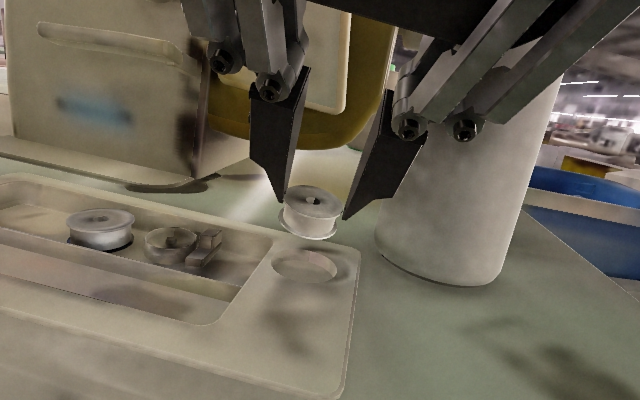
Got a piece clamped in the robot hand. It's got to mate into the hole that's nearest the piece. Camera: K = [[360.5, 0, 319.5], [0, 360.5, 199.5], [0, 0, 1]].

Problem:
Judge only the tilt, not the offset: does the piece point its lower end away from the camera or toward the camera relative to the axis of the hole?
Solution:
Away
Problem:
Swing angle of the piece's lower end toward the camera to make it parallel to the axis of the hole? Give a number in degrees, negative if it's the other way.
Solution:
+11.5
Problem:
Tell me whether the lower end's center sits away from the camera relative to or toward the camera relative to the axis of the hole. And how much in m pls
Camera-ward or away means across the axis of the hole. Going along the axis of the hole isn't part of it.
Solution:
Away, 0.012 m
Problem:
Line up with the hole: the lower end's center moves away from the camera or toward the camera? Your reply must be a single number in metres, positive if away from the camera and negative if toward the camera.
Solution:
-0.012
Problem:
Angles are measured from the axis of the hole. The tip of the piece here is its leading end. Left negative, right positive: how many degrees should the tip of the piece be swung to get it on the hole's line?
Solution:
4.7°
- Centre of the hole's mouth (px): (303, 264)
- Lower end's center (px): (307, 221)
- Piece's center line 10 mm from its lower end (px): (313, 201)
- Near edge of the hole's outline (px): (300, 282)
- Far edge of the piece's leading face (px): (310, 206)
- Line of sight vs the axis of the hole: 61.9 deg
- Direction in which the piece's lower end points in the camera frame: [-0.24, 0.84, 0.48]
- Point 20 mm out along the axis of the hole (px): (311, 219)
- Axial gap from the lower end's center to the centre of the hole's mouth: 0.014 m
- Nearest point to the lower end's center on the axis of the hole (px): (309, 232)
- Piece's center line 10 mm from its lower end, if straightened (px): (311, 199)
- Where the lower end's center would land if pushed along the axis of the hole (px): (302, 251)
